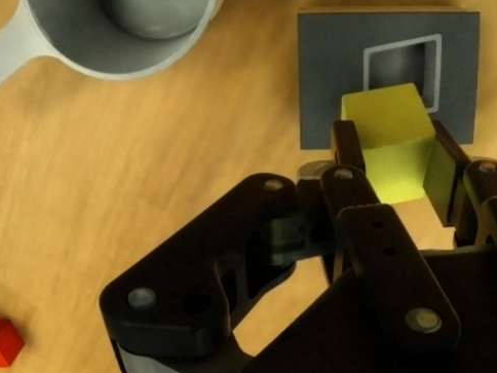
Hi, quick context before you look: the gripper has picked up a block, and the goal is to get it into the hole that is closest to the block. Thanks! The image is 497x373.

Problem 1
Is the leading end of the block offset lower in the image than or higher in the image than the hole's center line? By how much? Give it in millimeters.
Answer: Lower, 10 mm
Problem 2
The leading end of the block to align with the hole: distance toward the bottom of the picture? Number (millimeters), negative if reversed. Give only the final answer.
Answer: -10
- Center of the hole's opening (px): x=402, y=80
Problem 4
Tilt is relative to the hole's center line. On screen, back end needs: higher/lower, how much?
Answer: Higher, 20°
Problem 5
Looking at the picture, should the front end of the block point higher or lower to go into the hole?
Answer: lower
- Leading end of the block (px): x=375, y=117
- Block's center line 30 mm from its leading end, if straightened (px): x=387, y=144
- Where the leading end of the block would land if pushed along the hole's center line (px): x=369, y=103
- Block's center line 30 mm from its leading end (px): x=387, y=169
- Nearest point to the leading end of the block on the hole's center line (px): x=412, y=91
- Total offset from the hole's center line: 17 mm
